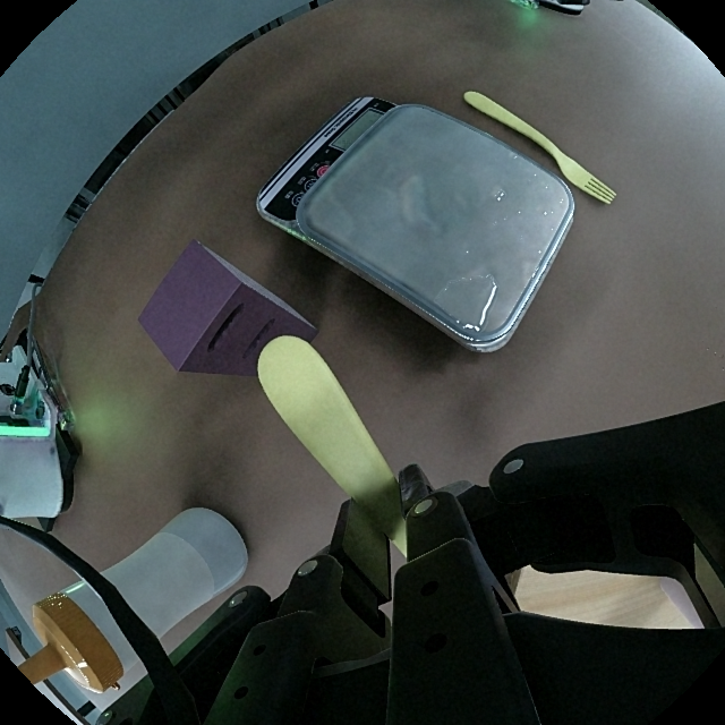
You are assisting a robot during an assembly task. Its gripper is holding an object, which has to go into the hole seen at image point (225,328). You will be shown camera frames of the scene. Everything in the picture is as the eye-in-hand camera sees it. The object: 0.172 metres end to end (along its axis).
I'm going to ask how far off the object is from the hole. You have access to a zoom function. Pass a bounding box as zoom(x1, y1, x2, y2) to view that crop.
zoom(190, 160, 570, 540)
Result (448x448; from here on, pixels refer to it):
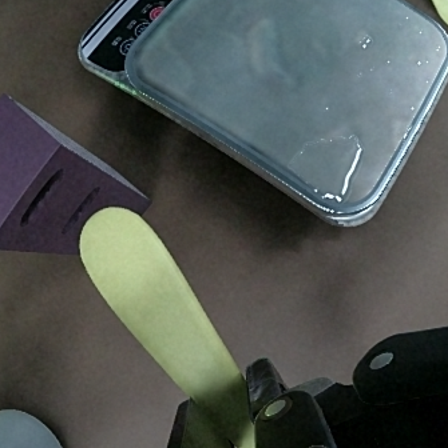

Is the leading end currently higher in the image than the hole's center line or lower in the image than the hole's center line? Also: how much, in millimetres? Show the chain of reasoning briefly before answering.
Leading end at (94, 214), hole at (41, 198)
Gap along the axis ≈ 21.1 mm
Pushed straight in, it lands at (50, 172)
Its miss has a component of 24.3 px up in the image
Scale that way ≈ 3.15 px/mm
Offset = 24.3 / 3.15 = 7.7 mm
Answer: 7.7 mm higher

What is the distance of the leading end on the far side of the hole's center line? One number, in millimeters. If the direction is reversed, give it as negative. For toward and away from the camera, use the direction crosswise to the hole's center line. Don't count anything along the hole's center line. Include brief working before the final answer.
Leading end at (94, 214), hole at (41, 198)
Gap along the axis ≈ 21.1 mm
Pushed straight in, it lands at (50, 172)
Its miss has a component of 12.0 px toward the camera
Scale that way ≈ 1.61 px/mm
Offset = 12.0 / 1.61 = 7.5 mm
Answer: -7.5

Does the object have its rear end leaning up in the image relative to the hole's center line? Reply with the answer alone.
No

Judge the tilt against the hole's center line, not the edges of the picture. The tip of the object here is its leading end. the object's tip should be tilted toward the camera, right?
no

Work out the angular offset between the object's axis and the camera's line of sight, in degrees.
75

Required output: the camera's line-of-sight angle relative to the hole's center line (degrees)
60

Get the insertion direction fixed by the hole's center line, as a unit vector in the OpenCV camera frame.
[-0.76, -0.64, 0.14]

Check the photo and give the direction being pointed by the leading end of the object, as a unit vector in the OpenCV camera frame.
[-0.57, -0.82, 0.05]

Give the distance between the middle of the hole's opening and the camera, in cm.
12.5 cm
